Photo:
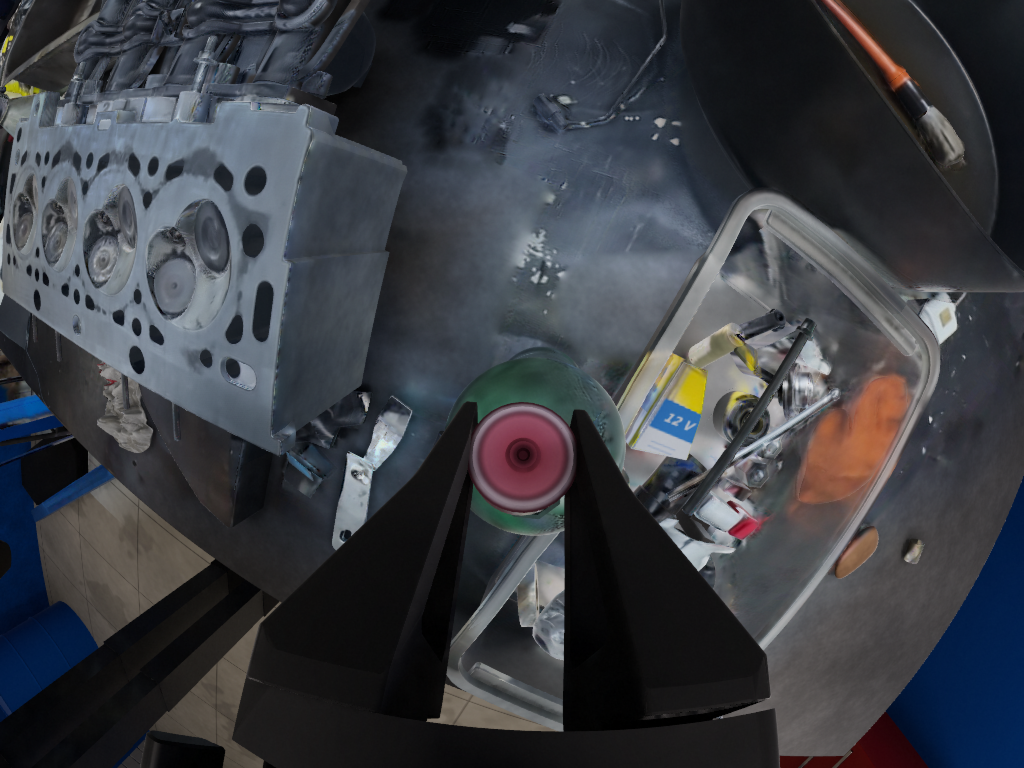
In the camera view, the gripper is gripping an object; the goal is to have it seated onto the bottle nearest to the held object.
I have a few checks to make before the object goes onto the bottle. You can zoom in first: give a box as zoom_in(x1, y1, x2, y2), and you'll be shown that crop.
zoom_in(390, 370, 630, 610)
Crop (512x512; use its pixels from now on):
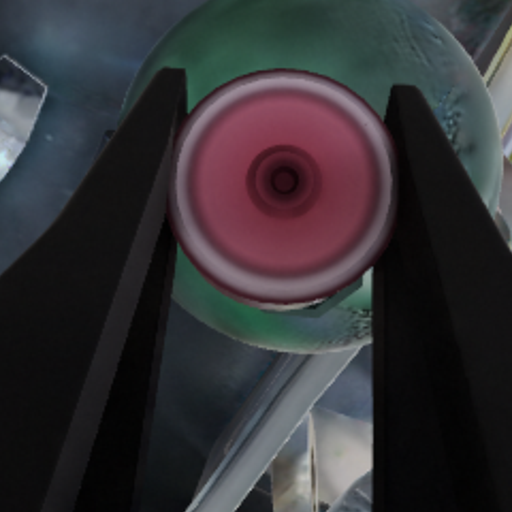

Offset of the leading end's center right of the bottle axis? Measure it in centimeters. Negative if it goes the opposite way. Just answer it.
-0.33

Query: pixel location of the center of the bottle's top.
(297, 254)

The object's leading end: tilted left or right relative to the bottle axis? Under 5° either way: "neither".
neither

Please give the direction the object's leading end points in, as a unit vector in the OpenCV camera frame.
[-0.01, 0.32, 0.95]

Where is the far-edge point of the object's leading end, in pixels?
(263, 309)

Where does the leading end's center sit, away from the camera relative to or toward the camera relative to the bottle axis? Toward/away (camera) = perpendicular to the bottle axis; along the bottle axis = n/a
toward

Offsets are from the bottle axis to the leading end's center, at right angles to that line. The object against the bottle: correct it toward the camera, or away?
away

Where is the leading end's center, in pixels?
(278, 208)

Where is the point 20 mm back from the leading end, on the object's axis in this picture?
(284, 181)

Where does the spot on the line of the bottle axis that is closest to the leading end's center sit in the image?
(293, 282)

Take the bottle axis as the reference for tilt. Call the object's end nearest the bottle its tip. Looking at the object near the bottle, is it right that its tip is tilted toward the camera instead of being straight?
No

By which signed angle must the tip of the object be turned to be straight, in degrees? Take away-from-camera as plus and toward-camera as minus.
-26°

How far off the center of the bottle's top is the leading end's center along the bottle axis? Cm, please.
1.08 cm

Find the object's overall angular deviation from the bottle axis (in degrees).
26°
